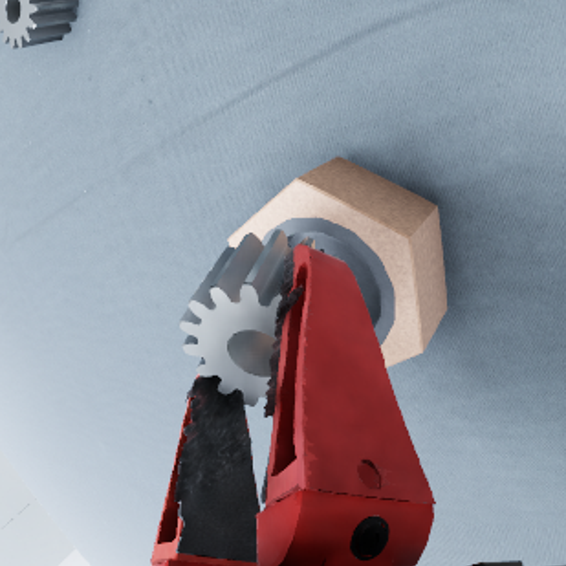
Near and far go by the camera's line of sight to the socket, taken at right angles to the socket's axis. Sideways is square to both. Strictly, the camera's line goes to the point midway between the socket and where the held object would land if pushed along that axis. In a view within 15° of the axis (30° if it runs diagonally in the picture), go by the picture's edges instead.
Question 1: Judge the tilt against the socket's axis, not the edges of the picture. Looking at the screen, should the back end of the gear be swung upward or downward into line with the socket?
upward

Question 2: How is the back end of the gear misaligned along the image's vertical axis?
Tilted down

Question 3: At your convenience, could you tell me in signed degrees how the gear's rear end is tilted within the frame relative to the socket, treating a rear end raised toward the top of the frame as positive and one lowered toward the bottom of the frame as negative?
-15°

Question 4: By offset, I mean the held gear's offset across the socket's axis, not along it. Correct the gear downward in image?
Yes

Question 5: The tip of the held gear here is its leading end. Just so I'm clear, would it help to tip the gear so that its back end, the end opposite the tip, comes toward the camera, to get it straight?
No

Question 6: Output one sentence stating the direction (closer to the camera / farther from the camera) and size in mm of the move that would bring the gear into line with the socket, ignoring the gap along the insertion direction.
Move it 12.3 mm farther from the camera.
